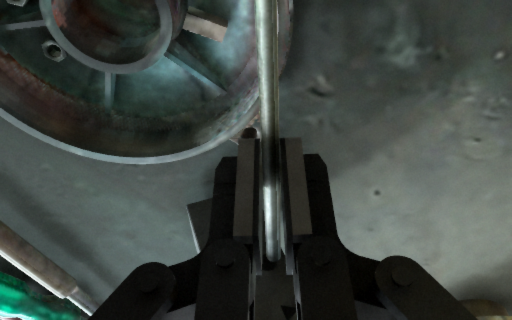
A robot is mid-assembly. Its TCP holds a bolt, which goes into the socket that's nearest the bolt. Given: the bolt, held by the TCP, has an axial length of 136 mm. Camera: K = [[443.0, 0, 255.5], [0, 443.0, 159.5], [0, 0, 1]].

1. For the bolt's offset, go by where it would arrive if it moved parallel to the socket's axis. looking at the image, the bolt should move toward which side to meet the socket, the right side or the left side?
the left side
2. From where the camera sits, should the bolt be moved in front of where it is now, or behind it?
in front
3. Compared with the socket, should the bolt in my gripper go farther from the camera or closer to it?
It should go closer to the camera.
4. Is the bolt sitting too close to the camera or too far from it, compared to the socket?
Too far
